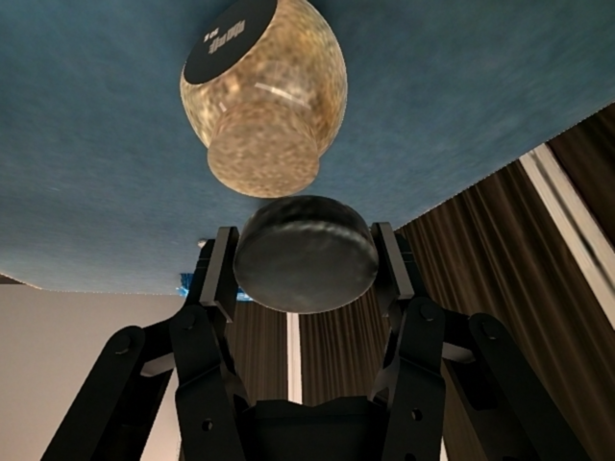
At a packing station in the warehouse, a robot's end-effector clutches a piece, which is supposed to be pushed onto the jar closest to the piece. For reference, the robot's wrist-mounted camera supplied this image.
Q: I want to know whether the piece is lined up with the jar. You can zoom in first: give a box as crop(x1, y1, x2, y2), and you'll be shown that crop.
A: crop(120, 70, 400, 350)
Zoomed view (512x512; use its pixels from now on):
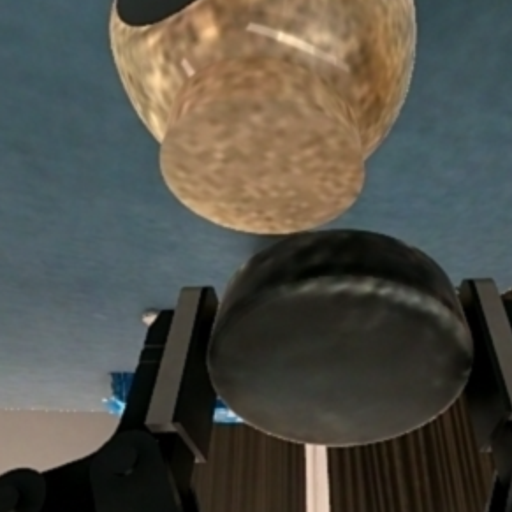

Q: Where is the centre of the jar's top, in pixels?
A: (266, 179)

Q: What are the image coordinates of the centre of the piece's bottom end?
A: (339, 329)

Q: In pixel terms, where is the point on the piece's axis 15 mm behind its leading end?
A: (341, 373)

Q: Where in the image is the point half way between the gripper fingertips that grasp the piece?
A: (338, 306)

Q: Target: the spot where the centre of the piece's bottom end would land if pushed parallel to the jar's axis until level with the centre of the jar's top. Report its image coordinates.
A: (333, 213)

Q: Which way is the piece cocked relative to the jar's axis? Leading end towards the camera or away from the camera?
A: away

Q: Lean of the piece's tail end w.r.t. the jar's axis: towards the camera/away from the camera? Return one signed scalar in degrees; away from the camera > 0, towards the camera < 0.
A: -24

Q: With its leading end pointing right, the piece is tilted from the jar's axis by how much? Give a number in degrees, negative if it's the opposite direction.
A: 2

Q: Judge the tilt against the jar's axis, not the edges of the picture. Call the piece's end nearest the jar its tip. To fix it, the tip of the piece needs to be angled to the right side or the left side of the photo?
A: It needs to be angled to the left side.

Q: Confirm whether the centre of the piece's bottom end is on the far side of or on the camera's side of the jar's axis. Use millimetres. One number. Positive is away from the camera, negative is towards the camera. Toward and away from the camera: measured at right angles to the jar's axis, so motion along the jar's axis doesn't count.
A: 15.7

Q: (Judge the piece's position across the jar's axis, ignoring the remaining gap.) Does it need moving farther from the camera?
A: No.

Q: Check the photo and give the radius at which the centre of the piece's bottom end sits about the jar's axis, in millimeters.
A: 24.9 mm
